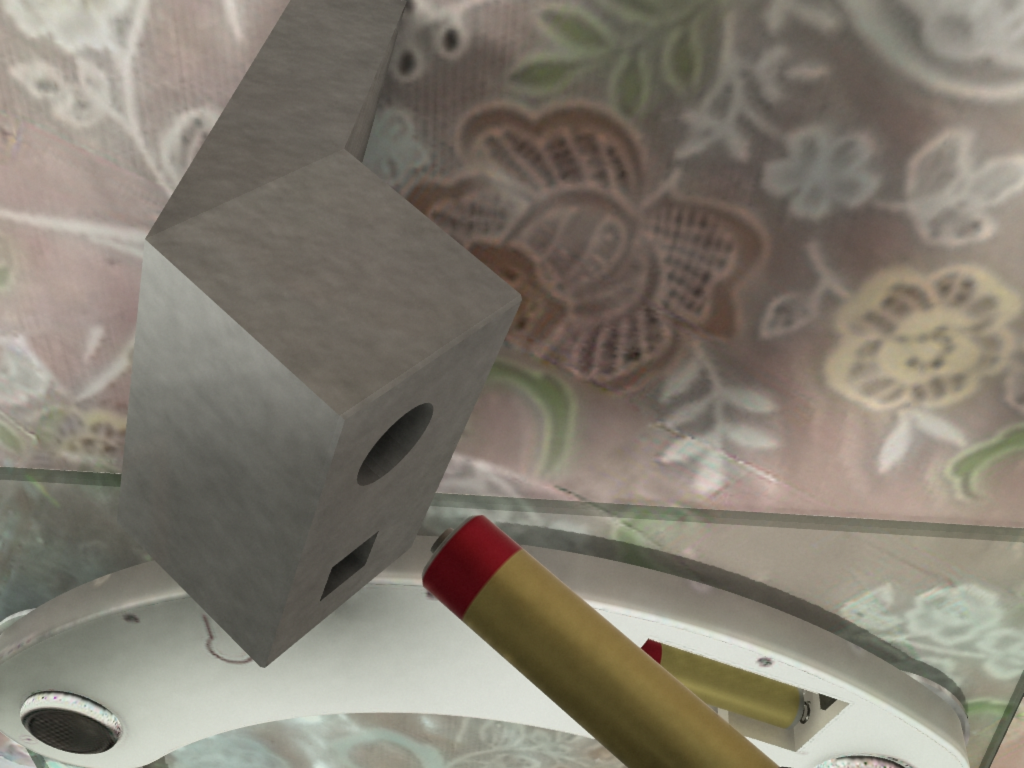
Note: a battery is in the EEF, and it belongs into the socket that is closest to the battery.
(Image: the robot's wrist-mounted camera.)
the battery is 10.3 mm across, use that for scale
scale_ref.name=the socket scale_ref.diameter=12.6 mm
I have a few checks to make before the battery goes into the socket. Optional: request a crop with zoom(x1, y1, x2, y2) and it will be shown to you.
zoom(170, 158, 780, 768)
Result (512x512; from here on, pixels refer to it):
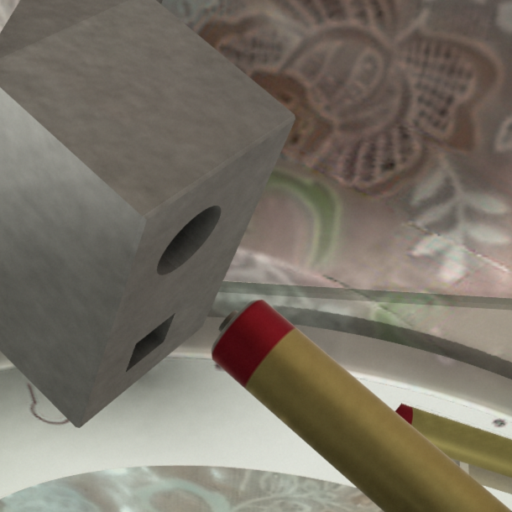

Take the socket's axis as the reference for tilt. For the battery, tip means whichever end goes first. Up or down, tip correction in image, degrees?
Up 2°

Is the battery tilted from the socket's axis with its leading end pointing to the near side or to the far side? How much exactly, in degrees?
0 degrees

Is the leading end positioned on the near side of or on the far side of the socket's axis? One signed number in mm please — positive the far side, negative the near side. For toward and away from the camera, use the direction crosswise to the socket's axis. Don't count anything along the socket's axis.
-3.8

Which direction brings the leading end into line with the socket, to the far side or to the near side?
Far side
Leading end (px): (227, 320)
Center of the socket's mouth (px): (189, 240)
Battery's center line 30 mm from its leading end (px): (405, 474)
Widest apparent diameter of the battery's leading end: 72 px
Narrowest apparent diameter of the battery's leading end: 14 px
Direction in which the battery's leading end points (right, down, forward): [-0.76, -0.61, 0.24]
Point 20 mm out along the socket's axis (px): (295, 335)
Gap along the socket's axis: 12.4 mm
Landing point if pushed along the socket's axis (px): (161, 259)
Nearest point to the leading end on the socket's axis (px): (254, 298)
